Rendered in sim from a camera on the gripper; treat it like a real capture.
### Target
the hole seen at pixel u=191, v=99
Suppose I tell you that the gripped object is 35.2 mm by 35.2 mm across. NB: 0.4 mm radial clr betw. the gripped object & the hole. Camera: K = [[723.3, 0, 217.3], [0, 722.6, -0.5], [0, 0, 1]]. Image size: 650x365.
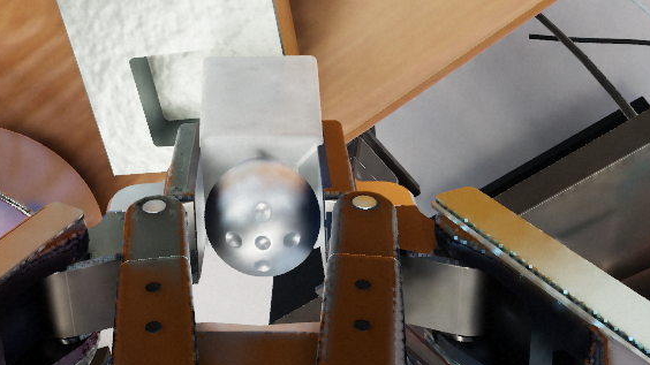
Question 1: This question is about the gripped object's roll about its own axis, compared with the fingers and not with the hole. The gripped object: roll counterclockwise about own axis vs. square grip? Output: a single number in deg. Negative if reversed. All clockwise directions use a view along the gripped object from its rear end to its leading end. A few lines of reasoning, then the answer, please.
Across its leading end, its midline runs from (204, 109) to (316, 109)
Square in the fingers, that would run from (204, 111) to (316, 107)
So it's rolled about 2° clockwise
Final answer: -2
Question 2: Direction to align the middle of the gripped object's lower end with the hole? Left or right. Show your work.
Leading end at (260, 109), hole at (191, 99)
Gap along the axis ≈ 11.1 mm
Pushed straight in, it lands at (263, 90)
Its miss has a component of 67.1 px right
Scale that way ≈ 3.02 px/mm
Offset = 67.1 / 3.02 = 22.2 mm
Final answer: left
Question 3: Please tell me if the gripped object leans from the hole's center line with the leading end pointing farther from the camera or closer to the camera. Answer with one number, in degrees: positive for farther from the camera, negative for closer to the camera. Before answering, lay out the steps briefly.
Leading end at (260, 109)
50 mm back along its center line: (261, 181)
If it were straight, that would be at (237, 218)
The difference has a component of 38.5 px closer to the camera
At about 3.15 px/mm, that's 38.5 / 3.15 = 12.2 mm
Its rear end leans asin(12.2 / 50) = 14° that way, so its leading end points farther from the camera
Final answer: 14
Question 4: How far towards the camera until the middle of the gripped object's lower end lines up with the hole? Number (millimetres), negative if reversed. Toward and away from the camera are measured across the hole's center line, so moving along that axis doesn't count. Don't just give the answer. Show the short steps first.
Leading end at (260, 109), hole at (191, 99)
Gap along the axis ≈ 11.1 mm
Pushed straight in, it lands at (263, 90)
Its miss has a component of 28.4 px closer to the camera
Scale that way ≈ 2.54 px/mm
Offset = 28.4 / 2.54 = 11.2 mm
Final answer: -11.2
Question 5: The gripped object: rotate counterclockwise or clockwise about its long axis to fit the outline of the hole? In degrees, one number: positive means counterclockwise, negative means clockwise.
10
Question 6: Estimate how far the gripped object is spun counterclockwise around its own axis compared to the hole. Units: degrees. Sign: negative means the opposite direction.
-10
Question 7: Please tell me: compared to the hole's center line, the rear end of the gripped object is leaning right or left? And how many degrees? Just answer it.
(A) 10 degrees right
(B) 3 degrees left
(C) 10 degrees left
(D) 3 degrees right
D
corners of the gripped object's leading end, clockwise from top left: (202, 55), (316, 54), (316, 161), (205, 161)
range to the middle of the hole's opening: 24.5 cm
